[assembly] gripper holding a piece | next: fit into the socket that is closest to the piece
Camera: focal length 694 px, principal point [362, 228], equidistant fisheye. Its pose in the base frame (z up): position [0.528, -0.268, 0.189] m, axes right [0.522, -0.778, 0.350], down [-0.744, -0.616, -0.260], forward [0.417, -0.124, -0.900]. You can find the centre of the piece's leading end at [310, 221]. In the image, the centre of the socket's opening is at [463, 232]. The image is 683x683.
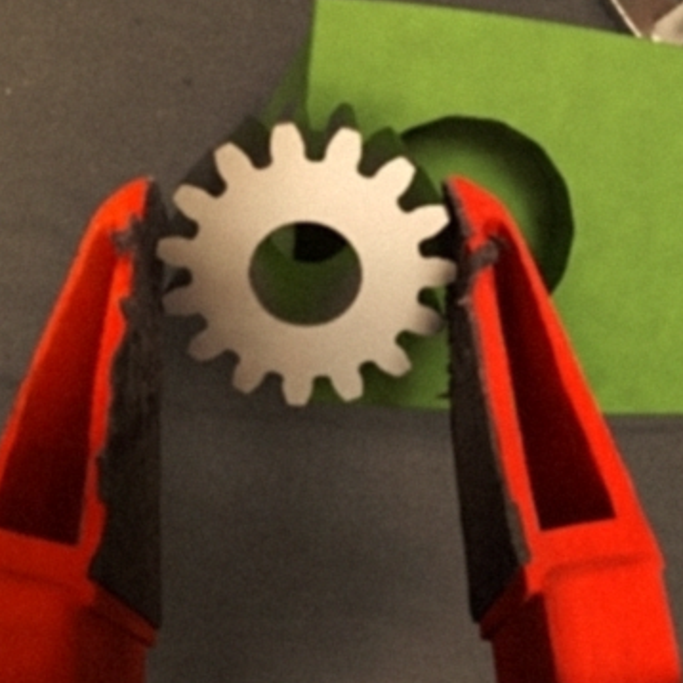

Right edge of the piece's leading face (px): [433, 220]
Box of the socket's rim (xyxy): [347, 115, 573, 343]
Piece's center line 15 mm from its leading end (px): [307, 250]
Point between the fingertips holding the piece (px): [309, 211]
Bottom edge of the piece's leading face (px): [312, 333]
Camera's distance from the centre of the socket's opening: 13.1 cm
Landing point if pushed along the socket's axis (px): [312, 214]

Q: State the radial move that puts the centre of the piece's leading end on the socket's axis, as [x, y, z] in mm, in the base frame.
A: [13.0, -24.3, 7.5]

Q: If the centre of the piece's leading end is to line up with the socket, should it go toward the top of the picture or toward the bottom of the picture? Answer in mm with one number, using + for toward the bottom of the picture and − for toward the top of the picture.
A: 3.5

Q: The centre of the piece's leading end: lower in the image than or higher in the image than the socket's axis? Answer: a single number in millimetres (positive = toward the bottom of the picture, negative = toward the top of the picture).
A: -3.5

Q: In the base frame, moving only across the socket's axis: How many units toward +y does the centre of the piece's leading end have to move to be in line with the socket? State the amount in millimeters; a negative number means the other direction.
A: -24.3

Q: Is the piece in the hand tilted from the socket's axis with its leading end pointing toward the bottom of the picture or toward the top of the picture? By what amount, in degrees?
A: 9 degrees up

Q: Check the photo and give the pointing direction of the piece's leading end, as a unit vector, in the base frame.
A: [0.60, 0.10, -0.80]
